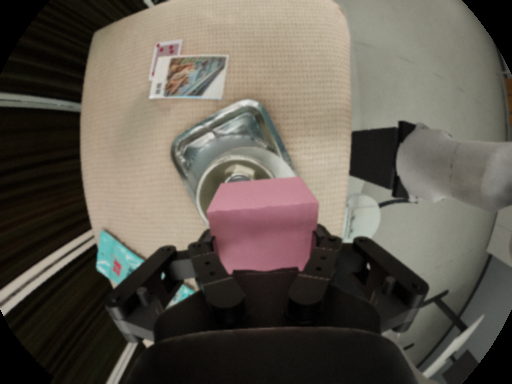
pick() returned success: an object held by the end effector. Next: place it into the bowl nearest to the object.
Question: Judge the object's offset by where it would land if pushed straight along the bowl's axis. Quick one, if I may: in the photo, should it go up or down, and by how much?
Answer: Down, 16.9 mm

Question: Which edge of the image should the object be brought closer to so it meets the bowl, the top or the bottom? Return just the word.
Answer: bottom

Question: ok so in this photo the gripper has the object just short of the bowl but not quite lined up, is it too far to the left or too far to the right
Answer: too far to the right

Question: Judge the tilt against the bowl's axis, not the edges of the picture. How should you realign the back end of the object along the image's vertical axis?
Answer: Tilt it up
